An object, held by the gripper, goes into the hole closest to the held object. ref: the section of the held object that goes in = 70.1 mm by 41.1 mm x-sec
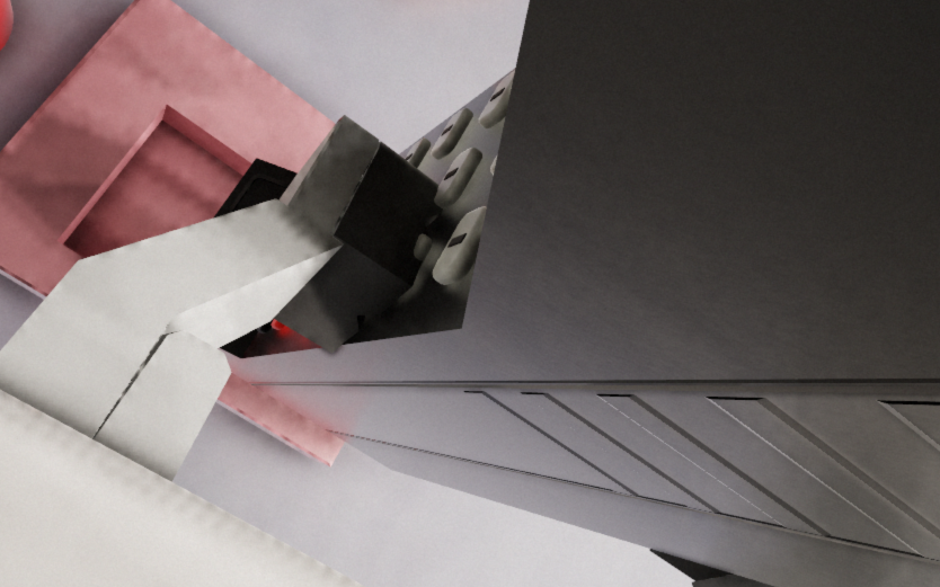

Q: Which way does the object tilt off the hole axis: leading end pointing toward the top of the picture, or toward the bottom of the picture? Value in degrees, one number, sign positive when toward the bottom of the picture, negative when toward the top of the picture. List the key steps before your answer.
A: Leading end at [318, 325]
50 mm back along its center line: [391, 306]
If it were straight, that would be at [395, 310]
The difference has a component of 3.6 px toward the top of the picture
At about 5.39 px/mm, that's 3.6 / 5.39 = 0.7 mm
Its back end leans asin(0.7 / 50) = 1° that way, so its leading end points toward the bottom of the picture
Answer: 1
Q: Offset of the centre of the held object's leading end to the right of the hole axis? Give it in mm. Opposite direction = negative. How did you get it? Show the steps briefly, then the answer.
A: Leading end at [318, 325], hole at [240, 253]
Gap along the axis ≈ 8.6 mm
Pushed straight in, it lands at [309, 327]
Its miss has a component of 71.1 px to the right
Scale that way ≈ 3.89 px/mm
Offset = 71.1 / 3.89 = 18.3 mm
Answer: 18.3
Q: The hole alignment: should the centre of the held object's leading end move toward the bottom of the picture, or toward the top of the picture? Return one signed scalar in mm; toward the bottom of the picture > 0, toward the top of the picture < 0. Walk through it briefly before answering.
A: Leading end at [318, 325], hole at [240, 253]
Gap along the axis ≈ 8.6 mm
Pushed straight in, it lands at [309, 327]
Its miss has a component of 71.0 px toward the bottom of the picture
Scale that way ≈ 3.9 px/mm
Offset = 71.0 / 3.9 = 18.2 mm
Answer: -18.2
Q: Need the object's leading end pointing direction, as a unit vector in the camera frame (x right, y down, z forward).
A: [-0.39, 0.17, 0.90]
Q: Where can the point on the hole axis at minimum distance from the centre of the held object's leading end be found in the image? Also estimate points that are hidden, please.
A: [247, 248]
